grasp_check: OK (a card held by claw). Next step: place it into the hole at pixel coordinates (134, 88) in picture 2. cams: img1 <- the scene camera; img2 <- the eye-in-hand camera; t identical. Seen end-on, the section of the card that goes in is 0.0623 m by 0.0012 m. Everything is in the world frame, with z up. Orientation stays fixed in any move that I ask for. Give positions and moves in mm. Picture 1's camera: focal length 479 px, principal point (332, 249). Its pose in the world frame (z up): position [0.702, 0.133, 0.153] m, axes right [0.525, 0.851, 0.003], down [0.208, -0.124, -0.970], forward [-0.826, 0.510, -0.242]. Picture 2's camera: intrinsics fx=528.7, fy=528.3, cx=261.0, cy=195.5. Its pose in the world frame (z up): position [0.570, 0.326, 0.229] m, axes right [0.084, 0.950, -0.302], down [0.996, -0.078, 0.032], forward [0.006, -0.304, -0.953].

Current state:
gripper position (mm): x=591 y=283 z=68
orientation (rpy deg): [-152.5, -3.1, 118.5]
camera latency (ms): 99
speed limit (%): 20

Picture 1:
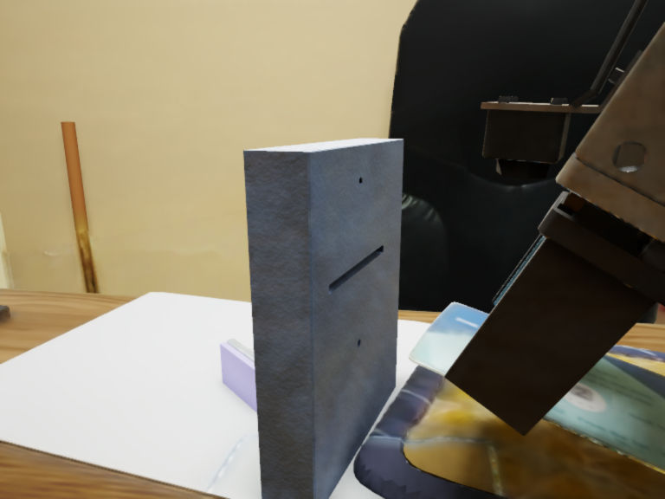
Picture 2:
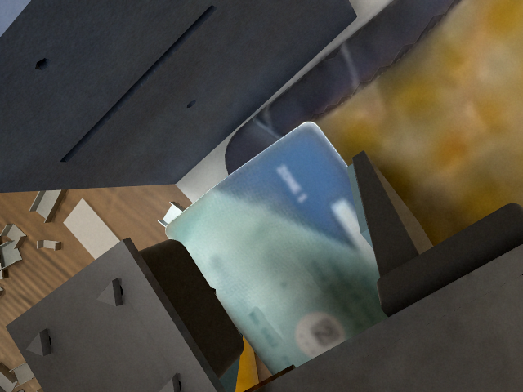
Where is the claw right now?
x=591 y=283 z=68
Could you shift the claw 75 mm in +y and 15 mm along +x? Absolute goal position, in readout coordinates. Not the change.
x=606 y=358 z=68
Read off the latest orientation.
[-152.5, -3.1, 118.5]
